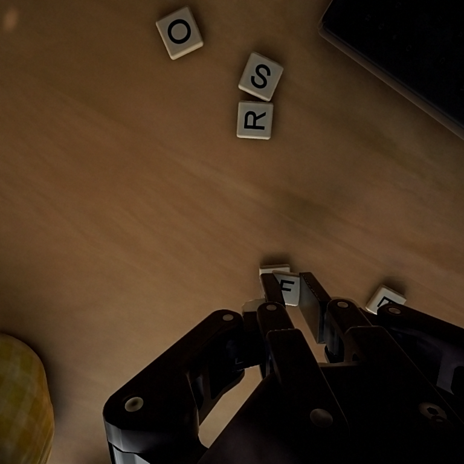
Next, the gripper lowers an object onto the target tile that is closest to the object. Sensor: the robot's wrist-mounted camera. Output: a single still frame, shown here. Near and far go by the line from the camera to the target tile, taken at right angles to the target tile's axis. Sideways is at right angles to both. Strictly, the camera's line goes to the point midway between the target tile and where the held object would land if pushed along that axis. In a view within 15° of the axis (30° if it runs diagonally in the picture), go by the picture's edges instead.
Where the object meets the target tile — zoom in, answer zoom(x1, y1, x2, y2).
zoom(210, 230, 310, 330)
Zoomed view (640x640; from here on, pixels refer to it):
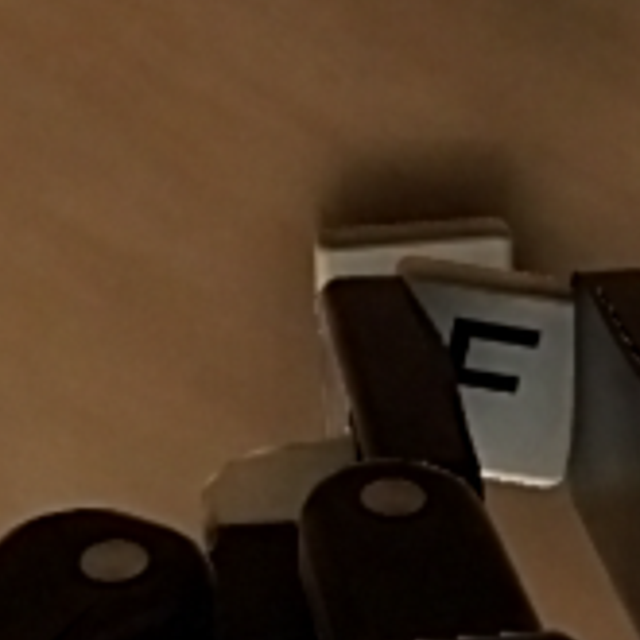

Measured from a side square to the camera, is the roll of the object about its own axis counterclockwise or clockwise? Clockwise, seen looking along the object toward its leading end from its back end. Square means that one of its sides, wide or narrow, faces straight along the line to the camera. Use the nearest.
Clockwise

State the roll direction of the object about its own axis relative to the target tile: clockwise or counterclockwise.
Clockwise

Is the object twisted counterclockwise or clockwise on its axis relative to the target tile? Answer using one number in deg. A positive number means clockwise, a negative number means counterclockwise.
15

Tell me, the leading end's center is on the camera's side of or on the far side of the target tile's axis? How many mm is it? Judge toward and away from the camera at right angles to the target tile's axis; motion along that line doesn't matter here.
Camera's side, 0.5 mm

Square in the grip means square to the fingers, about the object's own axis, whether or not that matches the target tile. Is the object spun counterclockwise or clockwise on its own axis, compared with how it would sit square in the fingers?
Clockwise

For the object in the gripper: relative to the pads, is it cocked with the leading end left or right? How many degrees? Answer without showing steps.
0°

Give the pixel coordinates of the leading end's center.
(476, 361)

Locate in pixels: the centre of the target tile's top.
(419, 327)

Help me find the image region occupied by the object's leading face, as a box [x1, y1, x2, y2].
[351, 247, 603, 470]

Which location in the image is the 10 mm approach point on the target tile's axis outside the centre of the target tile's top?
(437, 370)

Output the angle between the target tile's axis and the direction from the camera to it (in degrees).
25°

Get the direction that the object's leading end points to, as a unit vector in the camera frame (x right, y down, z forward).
[-0.03, -0.27, 0.96]

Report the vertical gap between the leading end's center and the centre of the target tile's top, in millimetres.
12.1 mm

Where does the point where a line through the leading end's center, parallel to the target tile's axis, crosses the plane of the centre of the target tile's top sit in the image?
(451, 308)

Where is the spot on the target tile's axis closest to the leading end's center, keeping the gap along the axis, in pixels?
(441, 380)

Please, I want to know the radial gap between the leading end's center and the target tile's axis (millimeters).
3.6 mm
